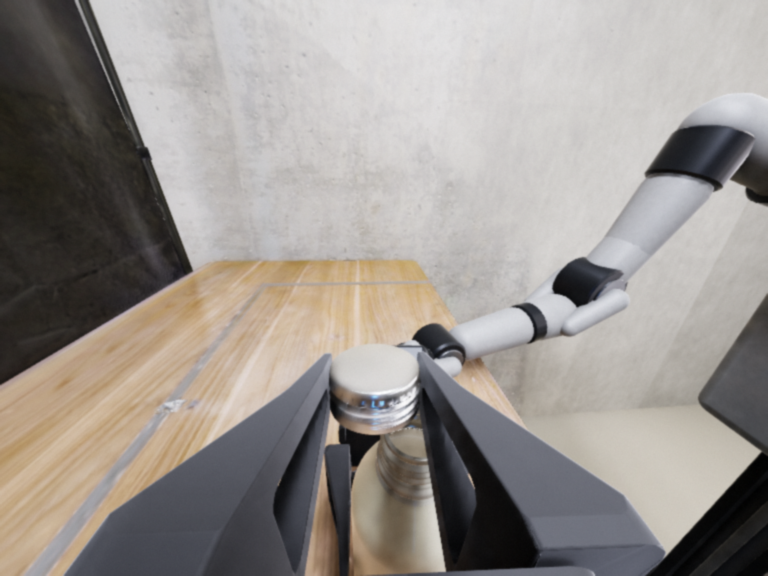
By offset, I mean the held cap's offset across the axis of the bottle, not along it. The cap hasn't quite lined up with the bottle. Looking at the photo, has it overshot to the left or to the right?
It has overshot to the left.

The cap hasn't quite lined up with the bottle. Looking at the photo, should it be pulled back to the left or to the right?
It should be pulled back to the right.

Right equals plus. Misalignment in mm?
-19.9 mm

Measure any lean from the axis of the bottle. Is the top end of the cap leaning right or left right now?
Left

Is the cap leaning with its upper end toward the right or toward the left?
Its upper end is leaning toward the left.

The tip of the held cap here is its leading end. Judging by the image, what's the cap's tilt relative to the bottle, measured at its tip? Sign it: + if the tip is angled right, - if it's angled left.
2°

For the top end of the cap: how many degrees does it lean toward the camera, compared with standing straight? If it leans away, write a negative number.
-8°

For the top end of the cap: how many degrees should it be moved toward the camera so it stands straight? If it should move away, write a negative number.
+8°

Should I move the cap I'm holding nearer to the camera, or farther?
I should move it farther.
